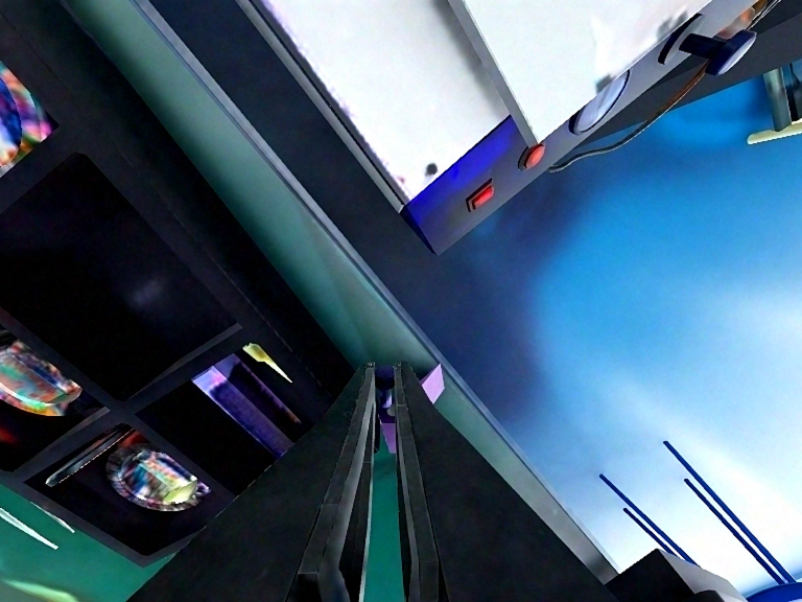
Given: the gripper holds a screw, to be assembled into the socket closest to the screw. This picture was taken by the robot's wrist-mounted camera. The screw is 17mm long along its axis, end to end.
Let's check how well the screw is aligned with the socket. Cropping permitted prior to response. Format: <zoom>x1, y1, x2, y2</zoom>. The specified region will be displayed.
<zoom>330, 340, 440, 450</zoom>
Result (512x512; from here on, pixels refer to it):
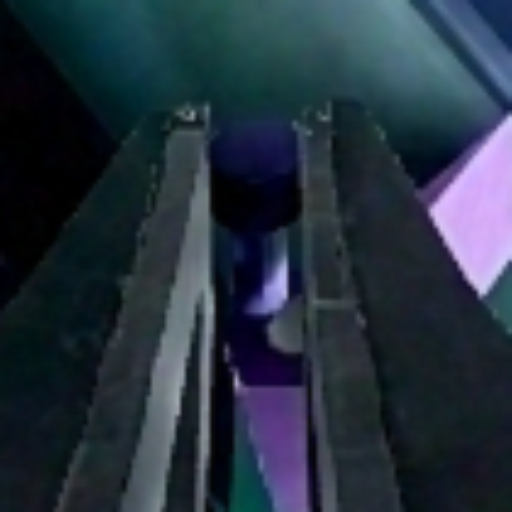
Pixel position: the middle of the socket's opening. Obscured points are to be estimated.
(302, 323)
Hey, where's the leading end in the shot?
(259, 298)
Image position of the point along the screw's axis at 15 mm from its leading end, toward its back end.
(255, 165)
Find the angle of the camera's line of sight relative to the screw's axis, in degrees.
45 deg
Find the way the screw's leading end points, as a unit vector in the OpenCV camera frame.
[0.00, 0.93, 0.38]
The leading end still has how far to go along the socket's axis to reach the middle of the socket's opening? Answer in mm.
2 mm
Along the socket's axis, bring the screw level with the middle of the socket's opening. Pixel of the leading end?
(264, 317)
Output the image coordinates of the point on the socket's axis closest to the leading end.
(297, 304)
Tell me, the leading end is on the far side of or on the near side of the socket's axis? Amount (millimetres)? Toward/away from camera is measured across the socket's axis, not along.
Far side, 2 mm
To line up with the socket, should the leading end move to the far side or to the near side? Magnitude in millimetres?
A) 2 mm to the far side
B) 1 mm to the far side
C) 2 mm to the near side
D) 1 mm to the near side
C
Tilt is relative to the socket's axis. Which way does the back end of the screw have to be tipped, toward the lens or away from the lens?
Away from the lens
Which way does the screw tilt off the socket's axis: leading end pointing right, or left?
Left
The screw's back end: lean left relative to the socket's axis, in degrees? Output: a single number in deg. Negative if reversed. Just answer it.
-10
